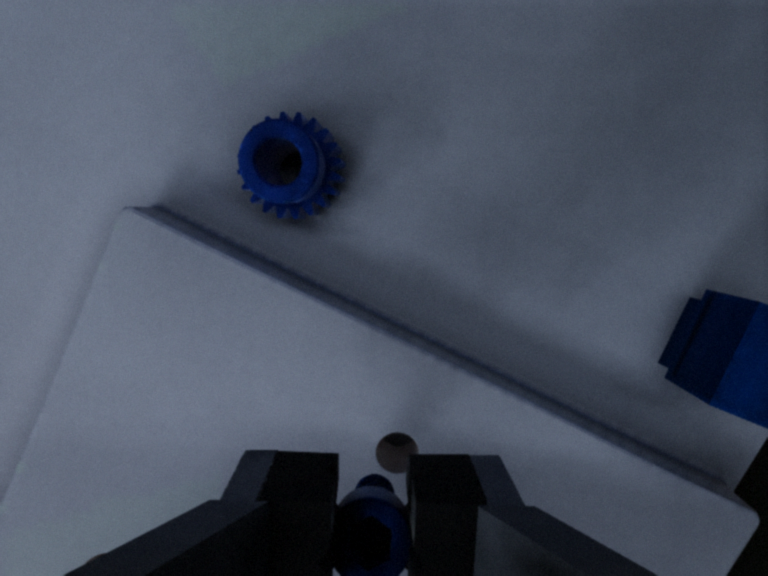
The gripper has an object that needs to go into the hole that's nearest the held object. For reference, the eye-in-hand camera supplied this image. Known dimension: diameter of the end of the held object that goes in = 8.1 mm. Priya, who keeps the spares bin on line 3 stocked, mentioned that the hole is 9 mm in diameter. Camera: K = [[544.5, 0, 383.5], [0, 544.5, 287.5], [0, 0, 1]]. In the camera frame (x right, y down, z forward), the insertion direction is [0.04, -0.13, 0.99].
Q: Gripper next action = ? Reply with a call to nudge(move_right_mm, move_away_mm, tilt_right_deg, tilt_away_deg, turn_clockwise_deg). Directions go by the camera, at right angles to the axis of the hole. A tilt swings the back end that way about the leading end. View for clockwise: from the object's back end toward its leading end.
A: nudge(4.0, -3.9, -1, 15, 0)
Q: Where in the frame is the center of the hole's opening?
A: (397, 453)
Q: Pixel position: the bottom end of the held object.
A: (374, 494)
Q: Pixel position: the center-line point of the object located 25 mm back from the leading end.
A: (370, 535)
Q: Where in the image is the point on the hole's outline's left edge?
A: (376, 451)
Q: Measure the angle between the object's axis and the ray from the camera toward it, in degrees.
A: 13.5°
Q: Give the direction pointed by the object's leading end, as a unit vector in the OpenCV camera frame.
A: [0.01, 0.13, 0.99]
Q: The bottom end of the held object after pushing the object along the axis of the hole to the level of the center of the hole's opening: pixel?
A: (377, 468)
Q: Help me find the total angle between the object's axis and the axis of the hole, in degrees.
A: 14.8°
